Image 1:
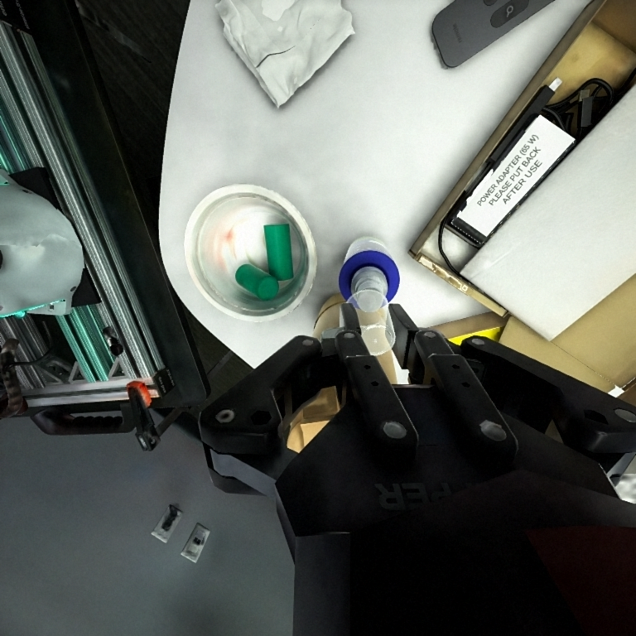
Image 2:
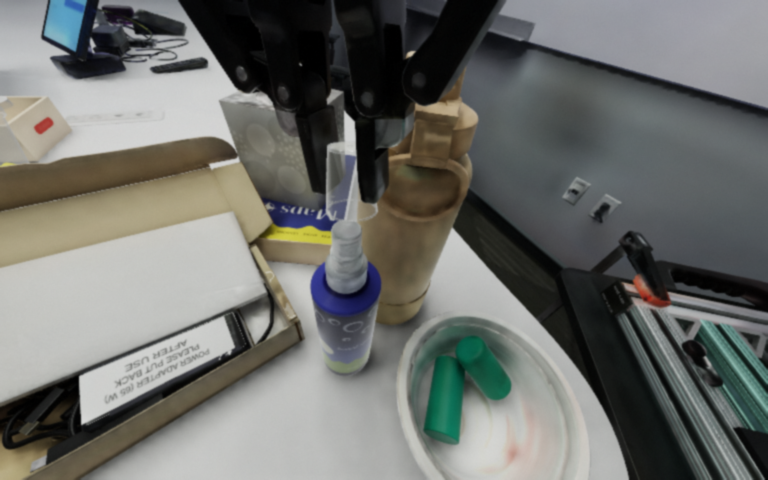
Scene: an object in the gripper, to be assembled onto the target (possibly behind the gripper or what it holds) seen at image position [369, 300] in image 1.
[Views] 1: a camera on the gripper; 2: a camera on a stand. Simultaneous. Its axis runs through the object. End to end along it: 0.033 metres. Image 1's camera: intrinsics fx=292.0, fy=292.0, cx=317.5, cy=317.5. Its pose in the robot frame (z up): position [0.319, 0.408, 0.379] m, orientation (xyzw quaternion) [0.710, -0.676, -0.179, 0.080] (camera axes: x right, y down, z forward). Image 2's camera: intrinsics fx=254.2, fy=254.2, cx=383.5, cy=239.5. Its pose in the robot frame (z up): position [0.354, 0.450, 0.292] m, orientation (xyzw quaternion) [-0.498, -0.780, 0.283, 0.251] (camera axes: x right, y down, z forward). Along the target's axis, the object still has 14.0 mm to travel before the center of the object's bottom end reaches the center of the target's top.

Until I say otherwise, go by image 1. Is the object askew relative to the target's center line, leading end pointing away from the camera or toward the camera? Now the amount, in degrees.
Toward, 13°
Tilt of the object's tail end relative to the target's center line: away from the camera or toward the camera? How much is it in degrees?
Away, 13°
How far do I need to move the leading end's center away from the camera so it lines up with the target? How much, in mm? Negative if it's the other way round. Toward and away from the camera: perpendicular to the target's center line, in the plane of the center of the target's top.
-1.0
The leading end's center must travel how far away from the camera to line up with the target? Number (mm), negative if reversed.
-1.0
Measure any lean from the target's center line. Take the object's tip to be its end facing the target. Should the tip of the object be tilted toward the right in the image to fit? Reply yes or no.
yes
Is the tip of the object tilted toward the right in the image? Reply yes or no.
no
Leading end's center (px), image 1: (366, 308)
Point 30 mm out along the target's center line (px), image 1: (370, 316)
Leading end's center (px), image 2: (352, 210)
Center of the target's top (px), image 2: (346, 229)
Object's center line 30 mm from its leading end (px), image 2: (350, 152)
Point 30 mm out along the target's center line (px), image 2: (347, 185)
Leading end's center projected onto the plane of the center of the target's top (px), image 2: (351, 229)
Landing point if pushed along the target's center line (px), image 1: (366, 301)
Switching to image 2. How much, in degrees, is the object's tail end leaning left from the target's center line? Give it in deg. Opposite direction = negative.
3
